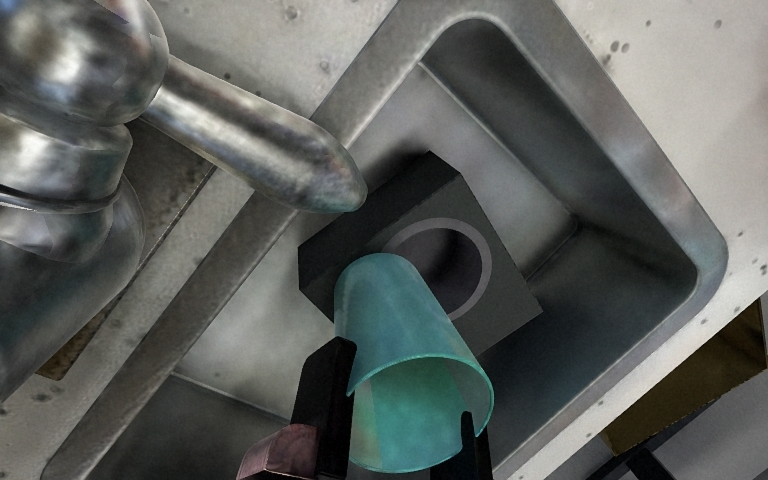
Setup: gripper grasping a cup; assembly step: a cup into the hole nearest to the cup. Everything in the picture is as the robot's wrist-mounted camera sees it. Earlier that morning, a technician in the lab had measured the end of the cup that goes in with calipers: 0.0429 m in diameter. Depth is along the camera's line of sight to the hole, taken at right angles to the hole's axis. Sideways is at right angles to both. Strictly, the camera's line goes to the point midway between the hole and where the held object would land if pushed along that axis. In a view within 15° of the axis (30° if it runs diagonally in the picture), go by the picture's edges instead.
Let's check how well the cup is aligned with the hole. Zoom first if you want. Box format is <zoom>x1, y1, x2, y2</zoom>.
<zoom>150, 40, 550, 440</zoom>
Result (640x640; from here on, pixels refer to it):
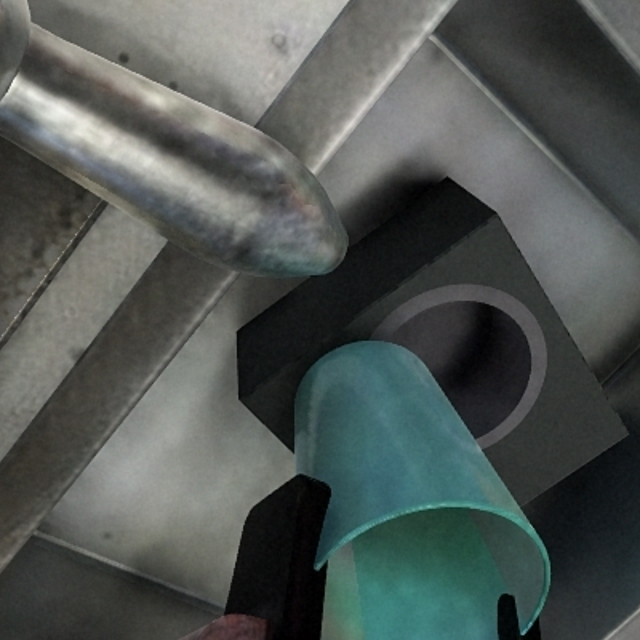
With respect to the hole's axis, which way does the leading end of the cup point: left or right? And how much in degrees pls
Right, 1 degree
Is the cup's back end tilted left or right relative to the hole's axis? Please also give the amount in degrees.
Left, 1 degree
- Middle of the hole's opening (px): (453, 377)
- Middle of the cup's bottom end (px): (365, 401)
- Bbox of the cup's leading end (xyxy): [293, 338, 433, 459]
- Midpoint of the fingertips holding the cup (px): (402, 522)
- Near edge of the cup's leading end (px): (335, 346)
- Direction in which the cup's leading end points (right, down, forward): [-0.19, -0.44, 0.88]
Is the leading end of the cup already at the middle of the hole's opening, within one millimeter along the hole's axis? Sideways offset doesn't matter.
Yes
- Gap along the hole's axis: 0.5 mm
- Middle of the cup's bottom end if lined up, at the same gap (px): (454, 378)
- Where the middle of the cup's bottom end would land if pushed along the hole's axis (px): (364, 400)
